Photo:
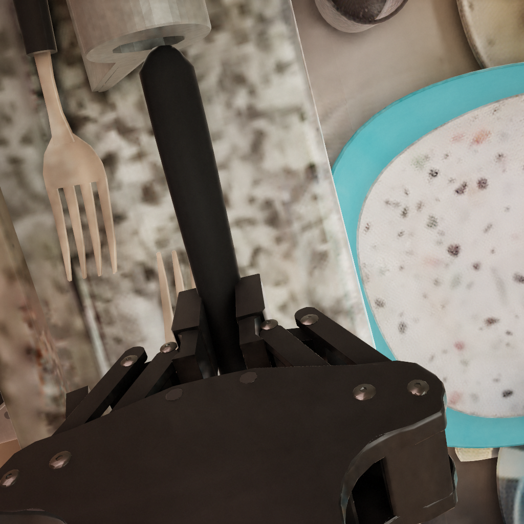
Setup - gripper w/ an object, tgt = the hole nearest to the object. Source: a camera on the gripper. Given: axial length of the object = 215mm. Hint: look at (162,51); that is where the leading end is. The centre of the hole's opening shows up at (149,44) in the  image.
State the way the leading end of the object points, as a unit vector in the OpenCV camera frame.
[-0.24, -0.97, 0.07]
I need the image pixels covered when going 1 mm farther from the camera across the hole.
0.8
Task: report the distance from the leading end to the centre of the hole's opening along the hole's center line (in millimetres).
2
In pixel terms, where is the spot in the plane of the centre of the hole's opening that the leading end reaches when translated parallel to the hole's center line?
(160,45)
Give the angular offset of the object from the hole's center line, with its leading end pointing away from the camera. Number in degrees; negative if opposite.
14
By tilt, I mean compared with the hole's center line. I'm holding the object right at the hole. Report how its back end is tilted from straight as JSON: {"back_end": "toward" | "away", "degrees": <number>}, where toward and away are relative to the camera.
{"back_end": "toward", "degrees": 14}
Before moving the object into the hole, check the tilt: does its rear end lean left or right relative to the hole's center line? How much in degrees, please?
1° left
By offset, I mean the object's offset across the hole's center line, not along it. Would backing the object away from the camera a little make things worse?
Yes
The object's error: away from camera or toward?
Away from the camera.
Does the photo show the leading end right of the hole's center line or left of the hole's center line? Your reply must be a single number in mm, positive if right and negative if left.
3
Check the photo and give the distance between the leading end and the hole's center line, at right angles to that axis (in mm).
5
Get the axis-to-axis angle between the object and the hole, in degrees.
14
